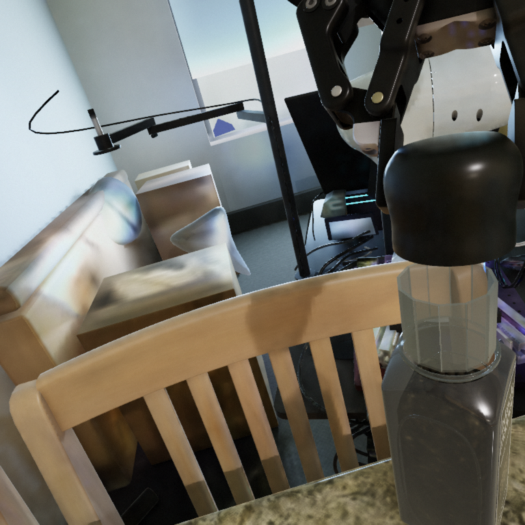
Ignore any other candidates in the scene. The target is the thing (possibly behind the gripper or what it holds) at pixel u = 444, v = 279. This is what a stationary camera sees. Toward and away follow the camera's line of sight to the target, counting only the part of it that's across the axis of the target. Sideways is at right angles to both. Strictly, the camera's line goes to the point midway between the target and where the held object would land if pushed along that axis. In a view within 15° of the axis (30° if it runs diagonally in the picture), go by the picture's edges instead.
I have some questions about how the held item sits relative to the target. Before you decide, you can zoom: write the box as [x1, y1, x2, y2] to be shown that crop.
[275, 80, 525, 330]
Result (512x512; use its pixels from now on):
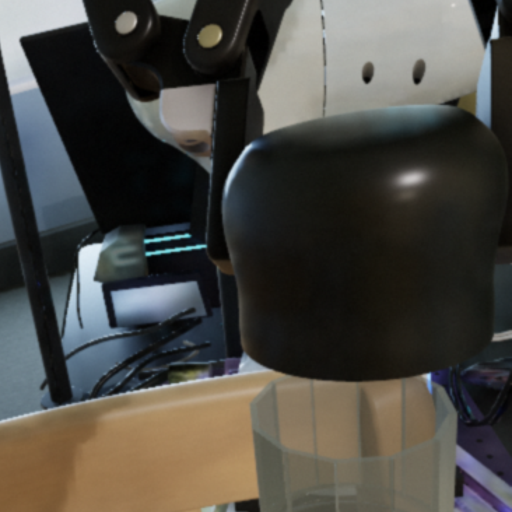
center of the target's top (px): [347, 408]
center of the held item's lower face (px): [359, 331]
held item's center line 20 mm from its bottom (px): [356, 237]
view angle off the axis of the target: 57.6°
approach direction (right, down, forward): [0.24, 0.86, 0.44]
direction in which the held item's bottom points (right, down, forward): [0.22, 0.90, 0.38]
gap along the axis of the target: 18.2 mm
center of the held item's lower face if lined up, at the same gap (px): [344, 333]
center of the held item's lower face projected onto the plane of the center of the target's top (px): [361, 406]
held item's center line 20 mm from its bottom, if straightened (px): [357, 240]
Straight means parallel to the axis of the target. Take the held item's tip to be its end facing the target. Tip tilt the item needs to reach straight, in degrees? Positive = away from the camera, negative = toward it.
+4.4°
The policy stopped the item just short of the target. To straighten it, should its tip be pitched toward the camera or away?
Its tip should be pitched away from the camera.
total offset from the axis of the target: 2.9 mm
